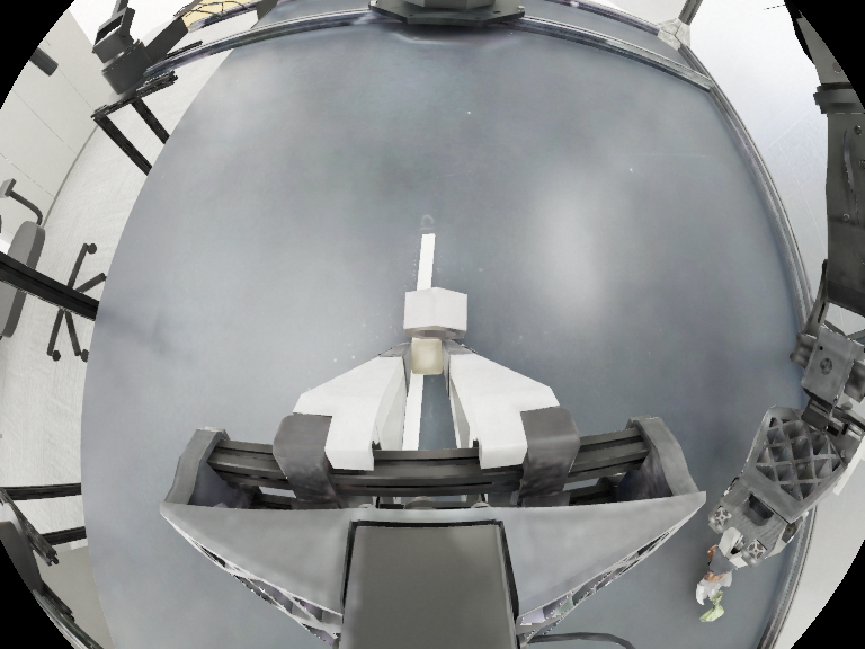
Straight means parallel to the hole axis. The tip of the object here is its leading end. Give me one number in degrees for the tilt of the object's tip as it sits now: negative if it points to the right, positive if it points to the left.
+4°

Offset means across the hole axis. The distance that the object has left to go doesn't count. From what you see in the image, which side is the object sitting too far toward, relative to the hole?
The left

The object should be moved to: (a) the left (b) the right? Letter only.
b

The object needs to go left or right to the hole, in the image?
Right

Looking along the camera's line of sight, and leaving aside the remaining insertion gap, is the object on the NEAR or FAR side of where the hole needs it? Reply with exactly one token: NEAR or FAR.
FAR

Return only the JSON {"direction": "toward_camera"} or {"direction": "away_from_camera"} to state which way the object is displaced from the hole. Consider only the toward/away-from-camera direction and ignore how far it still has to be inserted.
{"direction": "away_from_camera"}
